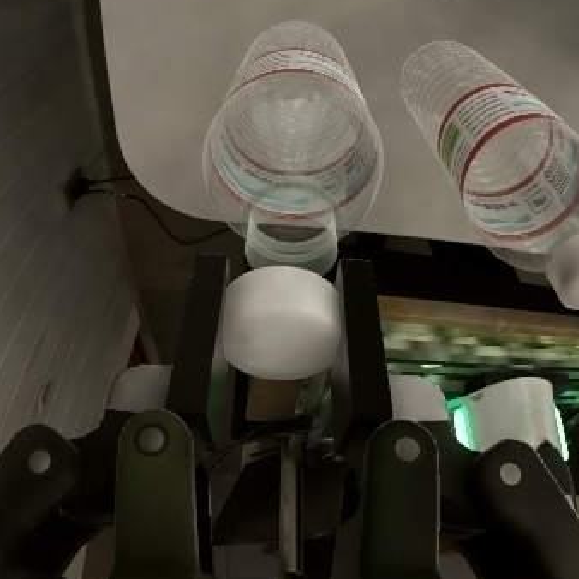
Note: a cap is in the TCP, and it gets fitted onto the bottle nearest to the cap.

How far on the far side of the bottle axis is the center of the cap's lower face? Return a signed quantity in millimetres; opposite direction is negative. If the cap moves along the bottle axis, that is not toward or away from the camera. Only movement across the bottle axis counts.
2

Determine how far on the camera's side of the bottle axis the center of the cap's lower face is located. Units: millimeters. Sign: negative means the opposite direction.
-2

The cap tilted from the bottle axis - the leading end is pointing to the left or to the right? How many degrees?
Left, 1 deg
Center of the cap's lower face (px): (281, 309)
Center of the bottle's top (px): (291, 226)
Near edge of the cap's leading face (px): (282, 265)
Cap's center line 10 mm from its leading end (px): (280, 345)
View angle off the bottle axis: 38 deg
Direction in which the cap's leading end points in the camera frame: [0.00, -0.75, 0.67]
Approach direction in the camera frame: [0.01, -0.75, 0.66]
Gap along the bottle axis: 29 mm
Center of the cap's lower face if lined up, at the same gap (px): (289, 304)
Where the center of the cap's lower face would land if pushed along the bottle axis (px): (285, 231)
